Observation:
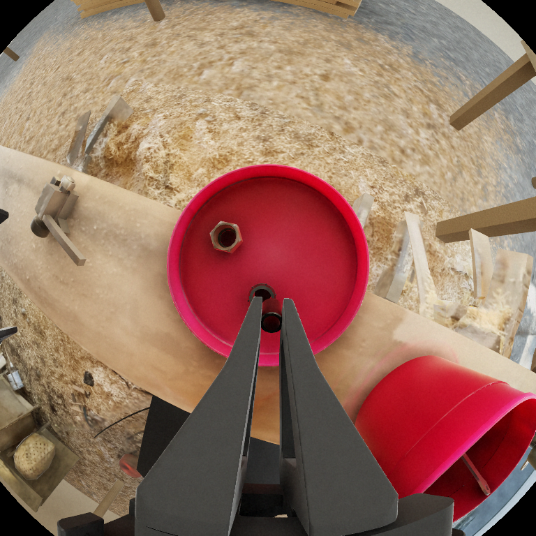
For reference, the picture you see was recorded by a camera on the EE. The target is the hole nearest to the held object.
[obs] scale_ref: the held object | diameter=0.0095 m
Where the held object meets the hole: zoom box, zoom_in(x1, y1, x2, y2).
zoom_in(230, 250, 330, 350)
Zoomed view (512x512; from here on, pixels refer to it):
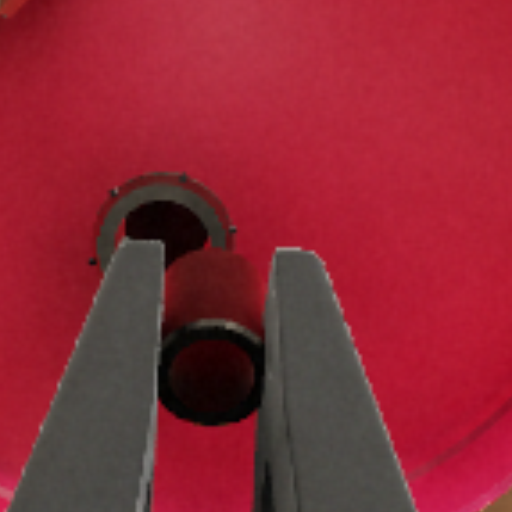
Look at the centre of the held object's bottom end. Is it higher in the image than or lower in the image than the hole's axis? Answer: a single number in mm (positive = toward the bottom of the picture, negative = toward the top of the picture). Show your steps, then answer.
Leading end at [212, 296], hole at [161, 248]
Gap along the axis ≈ 20.9 mm
Pushed straight in, it lands at [210, 262]
Its miss has a component of 13.8 px toward the bottom of the picture
Scale that way ≈ 9.37 px/mm
Offset = 13.8 / 9.37 = 1.5 mm
=> 1.5
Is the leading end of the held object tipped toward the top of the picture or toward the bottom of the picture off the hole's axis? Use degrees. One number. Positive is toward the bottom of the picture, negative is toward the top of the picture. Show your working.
Leading end at [212, 296]
10 mm back along its center line: [212, 347]
If it were straight, that would be at [213, 317]
The difference has a component of 30.8 px toward the bottom of the picture
At about 12.1 px/mm, that's 30.8 / 12.1 = 2.5 mm
Its tail end leans asin(2.5 / 10) = 14° that way, so its leading end points toward the top of the picture
=> -14
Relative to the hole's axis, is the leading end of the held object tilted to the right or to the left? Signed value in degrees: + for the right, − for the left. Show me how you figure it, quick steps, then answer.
Leading end at [212, 296]
10 mm back along its center line: [212, 347]
If it were straight, that would be at [213, 317]
The difference has a component of 0.9 px to the left
At about 12.43 px/mm, that's 0.9 / 12.43 = 0.1 mm
Its tail end leans asin(0.1 / 10) = 1° that way, so its leading end points to the right
=> 1
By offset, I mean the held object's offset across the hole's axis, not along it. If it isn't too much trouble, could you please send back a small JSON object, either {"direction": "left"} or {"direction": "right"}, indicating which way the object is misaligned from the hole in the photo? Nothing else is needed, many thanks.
{"direction": "right"}
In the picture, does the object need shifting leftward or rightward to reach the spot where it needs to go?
It needs shifting leftward.
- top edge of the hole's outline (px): [161, 199]
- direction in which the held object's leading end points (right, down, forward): [0.01, -0.26, 0.97]
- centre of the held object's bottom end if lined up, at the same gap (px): [154, 279]
